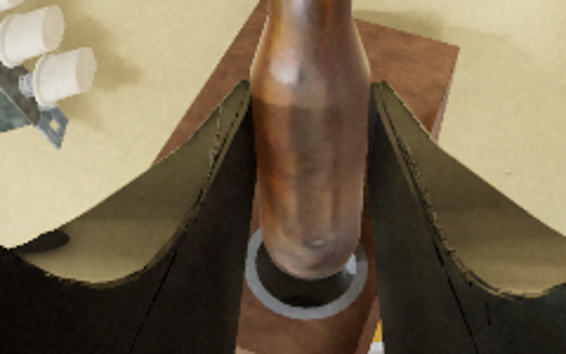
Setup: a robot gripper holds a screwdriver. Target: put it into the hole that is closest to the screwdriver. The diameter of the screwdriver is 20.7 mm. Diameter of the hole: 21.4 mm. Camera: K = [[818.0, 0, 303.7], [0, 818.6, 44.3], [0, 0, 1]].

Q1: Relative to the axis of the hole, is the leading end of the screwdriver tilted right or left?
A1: Right

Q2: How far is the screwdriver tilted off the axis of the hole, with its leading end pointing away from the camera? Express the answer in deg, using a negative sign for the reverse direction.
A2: 0

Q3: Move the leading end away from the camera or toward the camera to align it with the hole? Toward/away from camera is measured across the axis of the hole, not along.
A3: Toward

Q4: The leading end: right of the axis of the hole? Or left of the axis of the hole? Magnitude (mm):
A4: Right, 0.7 mm
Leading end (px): [310, 245]
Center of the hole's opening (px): [305, 262]
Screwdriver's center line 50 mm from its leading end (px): [310, 76]
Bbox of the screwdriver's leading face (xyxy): [268, 211, 353, 283]
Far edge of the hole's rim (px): [309, 220]
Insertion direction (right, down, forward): [-0.05, 0.74, 0.67]
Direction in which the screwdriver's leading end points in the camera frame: [0.01, 0.75, 0.67]
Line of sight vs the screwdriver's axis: 34°
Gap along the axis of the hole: 3.0 mm
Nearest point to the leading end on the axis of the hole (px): [306, 254]
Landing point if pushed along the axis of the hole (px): [309, 253]
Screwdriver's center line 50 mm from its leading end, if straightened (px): [325, 79]
